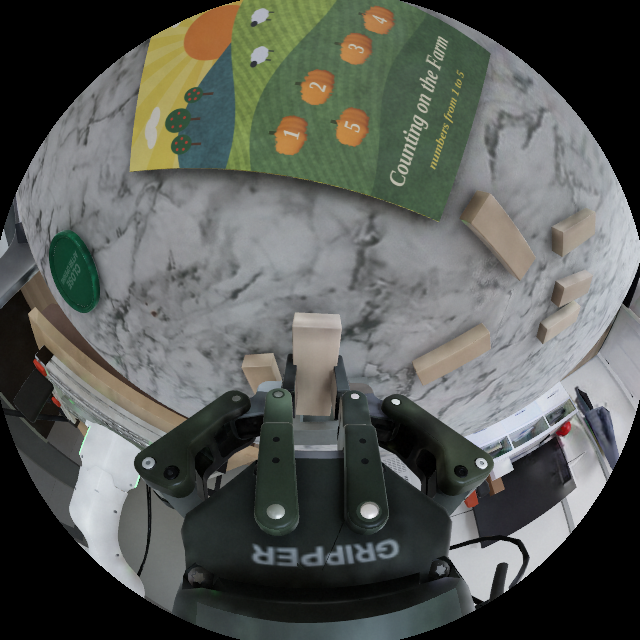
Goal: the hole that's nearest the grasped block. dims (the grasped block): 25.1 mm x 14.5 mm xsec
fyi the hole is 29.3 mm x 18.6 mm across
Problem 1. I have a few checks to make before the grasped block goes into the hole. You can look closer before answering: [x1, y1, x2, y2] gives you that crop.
[230, 290, 410, 470]
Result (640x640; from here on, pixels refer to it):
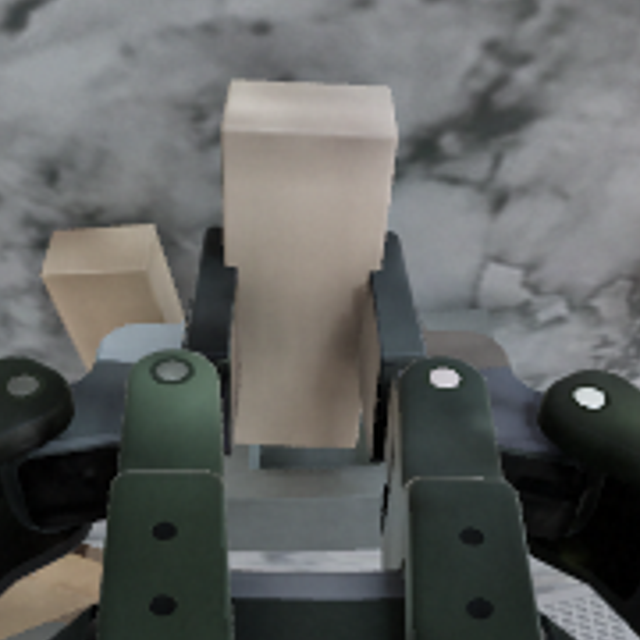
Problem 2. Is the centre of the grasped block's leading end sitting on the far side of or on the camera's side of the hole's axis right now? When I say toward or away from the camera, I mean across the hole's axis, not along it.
Camera's side
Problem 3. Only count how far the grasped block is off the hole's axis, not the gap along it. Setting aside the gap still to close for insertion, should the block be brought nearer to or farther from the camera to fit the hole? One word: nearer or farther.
farther
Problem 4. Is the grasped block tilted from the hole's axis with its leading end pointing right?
No
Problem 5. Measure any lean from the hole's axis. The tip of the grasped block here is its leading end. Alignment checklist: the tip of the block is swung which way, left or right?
left
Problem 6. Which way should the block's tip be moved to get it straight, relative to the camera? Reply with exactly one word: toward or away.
away
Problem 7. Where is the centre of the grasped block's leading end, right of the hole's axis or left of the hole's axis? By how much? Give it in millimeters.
Left, 3.9 mm
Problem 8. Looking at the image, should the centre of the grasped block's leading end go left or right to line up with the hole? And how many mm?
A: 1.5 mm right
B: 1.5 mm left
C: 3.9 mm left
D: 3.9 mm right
D
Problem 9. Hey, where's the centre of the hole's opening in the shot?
[315, 433]
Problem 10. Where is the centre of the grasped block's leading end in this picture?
[294, 419]
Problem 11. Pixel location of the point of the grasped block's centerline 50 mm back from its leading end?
[303, 236]
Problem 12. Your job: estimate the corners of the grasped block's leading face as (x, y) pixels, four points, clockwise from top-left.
[236, 390], [354, 395], [356, 449], [230, 445]
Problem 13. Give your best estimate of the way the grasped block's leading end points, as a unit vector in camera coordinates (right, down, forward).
[-0.05, 0.86, 0.51]
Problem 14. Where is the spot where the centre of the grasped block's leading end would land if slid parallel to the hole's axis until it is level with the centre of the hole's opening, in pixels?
[302, 457]
